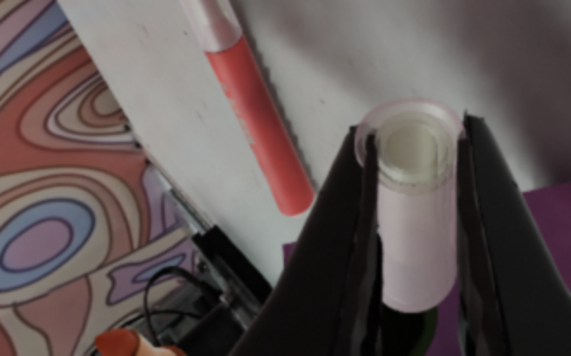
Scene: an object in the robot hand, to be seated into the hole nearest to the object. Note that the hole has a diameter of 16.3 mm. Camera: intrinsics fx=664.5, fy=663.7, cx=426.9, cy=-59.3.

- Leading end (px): [412, 264]
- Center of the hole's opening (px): [378, 313]
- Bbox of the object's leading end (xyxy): [367, 221, 457, 312]
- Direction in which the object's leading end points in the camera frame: [-0.01, 0.77, 0.64]
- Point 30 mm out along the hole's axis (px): [370, 236]
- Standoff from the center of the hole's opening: 8.2 mm
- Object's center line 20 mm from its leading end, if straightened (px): [411, 210]
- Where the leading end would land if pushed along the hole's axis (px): [412, 283]

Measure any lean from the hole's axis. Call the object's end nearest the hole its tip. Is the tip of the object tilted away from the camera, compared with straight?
No

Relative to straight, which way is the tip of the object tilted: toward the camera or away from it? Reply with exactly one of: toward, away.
toward

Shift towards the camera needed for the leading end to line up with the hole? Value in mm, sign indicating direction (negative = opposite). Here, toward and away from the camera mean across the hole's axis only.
4.2

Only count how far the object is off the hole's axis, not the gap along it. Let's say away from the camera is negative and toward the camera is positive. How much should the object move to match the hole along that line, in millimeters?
+4.2 mm
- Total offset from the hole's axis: 7.5 mm
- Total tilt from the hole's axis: 3 degrees
